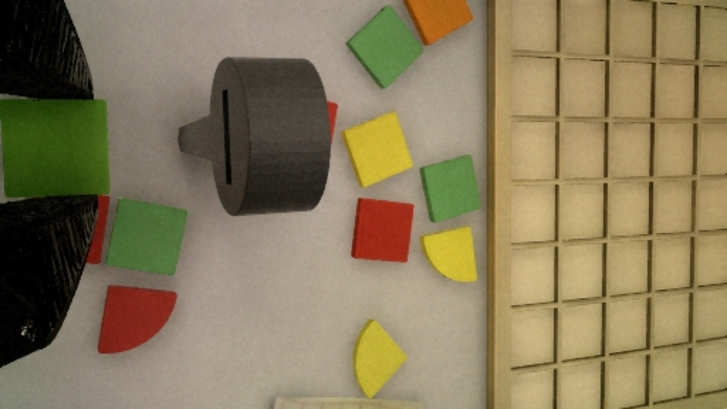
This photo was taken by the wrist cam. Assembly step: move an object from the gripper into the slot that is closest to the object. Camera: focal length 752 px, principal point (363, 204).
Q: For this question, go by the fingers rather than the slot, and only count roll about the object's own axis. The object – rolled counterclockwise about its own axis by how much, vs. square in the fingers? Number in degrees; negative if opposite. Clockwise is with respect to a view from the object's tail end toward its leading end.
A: -1
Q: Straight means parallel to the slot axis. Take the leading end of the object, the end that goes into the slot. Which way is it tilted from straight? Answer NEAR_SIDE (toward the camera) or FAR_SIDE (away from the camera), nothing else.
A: NEAR_SIDE
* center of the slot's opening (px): (226, 137)
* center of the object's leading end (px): (108, 147)
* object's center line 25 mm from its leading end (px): (4, 148)
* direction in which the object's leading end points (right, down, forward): [0.95, -0.04, 0.29]
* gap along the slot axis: 32.4 mm
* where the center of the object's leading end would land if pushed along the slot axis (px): (228, 143)
